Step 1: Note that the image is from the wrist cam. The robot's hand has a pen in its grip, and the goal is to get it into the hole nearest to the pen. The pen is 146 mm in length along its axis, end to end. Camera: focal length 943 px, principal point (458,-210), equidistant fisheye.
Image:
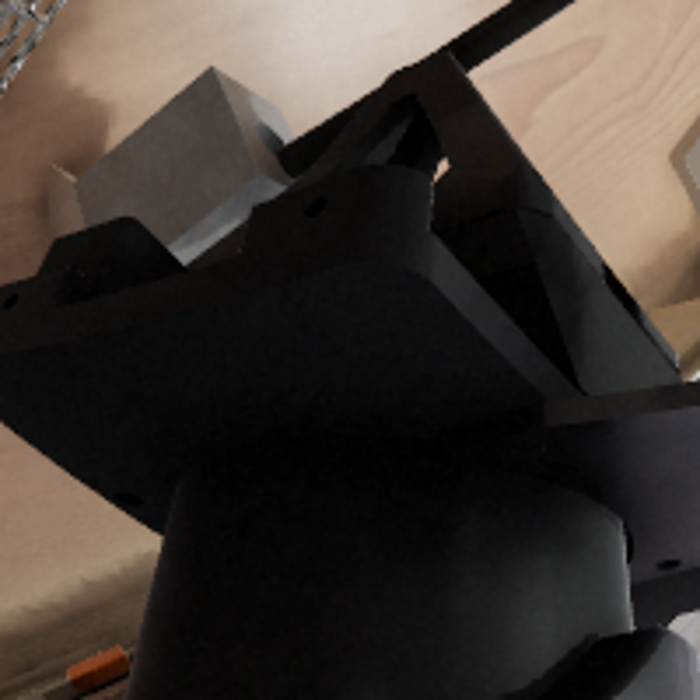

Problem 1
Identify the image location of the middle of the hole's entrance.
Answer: (274,142)
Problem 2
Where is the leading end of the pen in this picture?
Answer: (285,165)
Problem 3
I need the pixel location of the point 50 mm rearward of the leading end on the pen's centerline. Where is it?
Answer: (482,43)
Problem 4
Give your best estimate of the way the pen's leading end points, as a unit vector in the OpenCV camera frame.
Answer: [-0.83, 0.55, -0.06]
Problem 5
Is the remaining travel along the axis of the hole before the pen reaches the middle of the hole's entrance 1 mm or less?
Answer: yes
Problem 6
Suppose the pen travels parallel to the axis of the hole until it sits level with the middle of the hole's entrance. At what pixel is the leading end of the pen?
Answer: (282,168)
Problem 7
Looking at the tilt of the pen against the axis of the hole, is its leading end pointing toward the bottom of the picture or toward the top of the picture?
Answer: up
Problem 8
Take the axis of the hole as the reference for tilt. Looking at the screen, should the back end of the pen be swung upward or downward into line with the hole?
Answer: upward
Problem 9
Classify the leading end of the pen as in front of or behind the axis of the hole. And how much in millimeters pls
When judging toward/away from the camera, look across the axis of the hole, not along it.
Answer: Unclear from this view: probably between 16.0 mm in front and 4.0 mm in front. A closer look or another angle would help.
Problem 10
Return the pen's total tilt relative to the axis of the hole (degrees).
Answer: 8°
